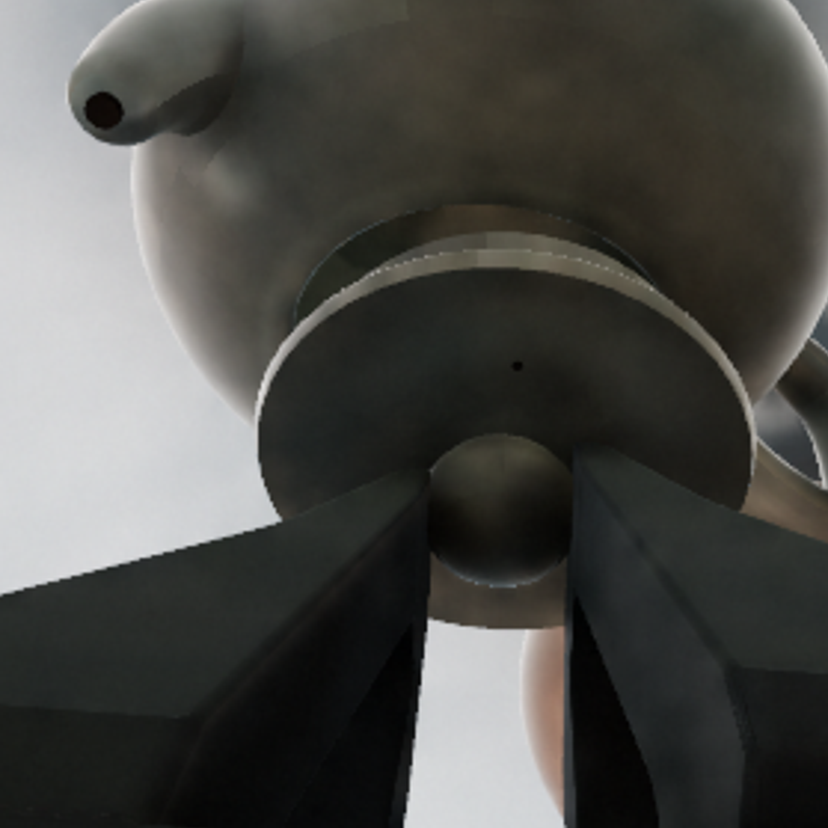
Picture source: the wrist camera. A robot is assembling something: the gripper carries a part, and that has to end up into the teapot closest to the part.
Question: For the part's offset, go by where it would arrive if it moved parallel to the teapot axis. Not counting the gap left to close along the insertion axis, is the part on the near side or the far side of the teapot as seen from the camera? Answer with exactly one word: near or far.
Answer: near
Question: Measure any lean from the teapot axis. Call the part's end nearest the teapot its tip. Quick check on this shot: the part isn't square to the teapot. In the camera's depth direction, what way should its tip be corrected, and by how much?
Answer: Toward the camera, 5.1°
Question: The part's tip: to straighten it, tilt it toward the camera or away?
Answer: Toward, by 5.1°.
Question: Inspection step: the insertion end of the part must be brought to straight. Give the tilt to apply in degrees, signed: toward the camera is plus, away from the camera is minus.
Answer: 5.1°
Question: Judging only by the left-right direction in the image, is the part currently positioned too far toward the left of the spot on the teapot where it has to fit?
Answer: No
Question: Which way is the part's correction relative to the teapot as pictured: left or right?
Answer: Left
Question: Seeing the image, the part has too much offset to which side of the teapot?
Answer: The right
